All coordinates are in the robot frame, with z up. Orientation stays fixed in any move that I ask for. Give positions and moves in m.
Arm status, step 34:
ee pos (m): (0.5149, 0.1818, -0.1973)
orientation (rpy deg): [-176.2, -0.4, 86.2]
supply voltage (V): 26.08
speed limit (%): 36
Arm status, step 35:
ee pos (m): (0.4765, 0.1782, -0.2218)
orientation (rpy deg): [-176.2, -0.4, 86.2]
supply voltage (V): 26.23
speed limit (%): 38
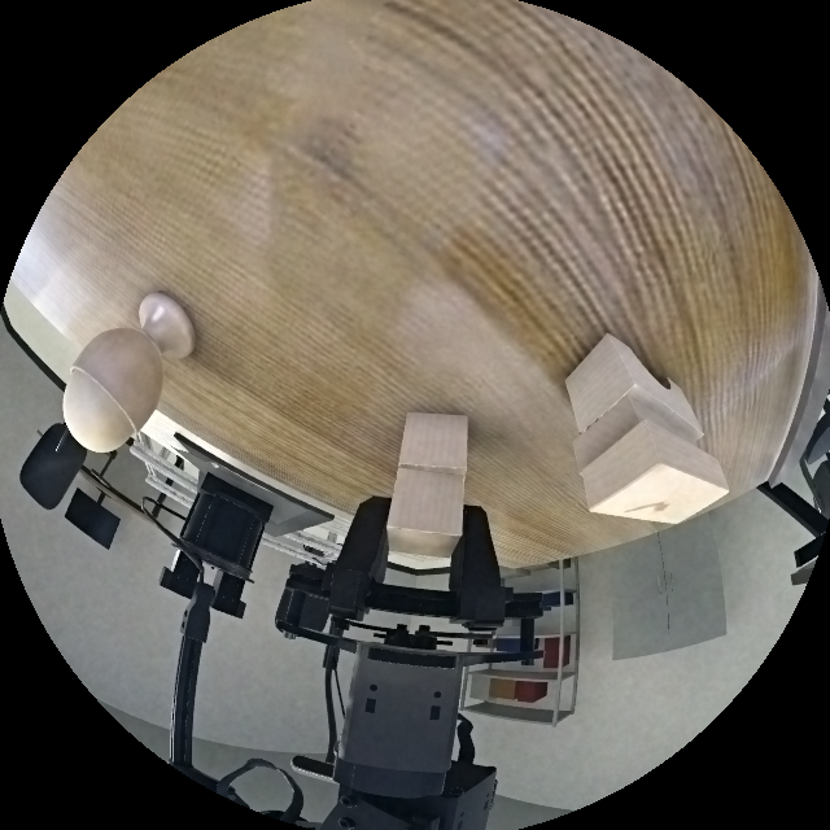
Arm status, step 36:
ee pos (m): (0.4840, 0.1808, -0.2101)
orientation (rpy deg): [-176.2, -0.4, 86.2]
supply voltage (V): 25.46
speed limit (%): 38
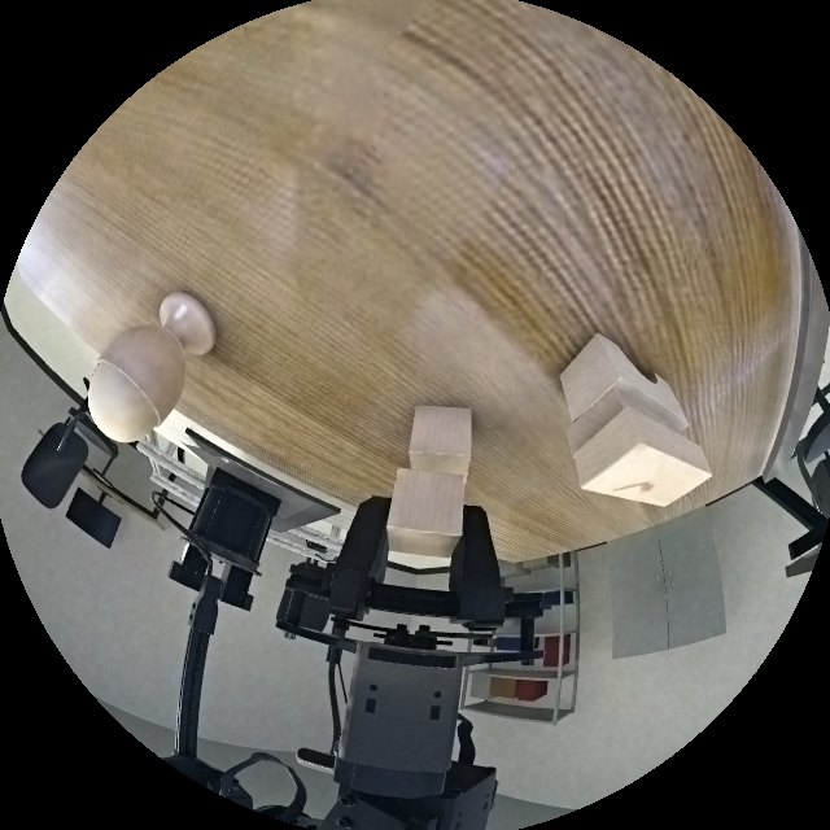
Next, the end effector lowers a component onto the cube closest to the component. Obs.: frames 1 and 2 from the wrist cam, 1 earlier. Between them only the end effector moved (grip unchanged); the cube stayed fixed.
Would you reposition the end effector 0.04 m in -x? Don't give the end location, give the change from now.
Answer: (-0.0400, 0.0000, 0.0000)
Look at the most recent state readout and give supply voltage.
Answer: 25.46 V
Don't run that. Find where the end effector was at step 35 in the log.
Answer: (0.4765, 0.1782, -0.2218)
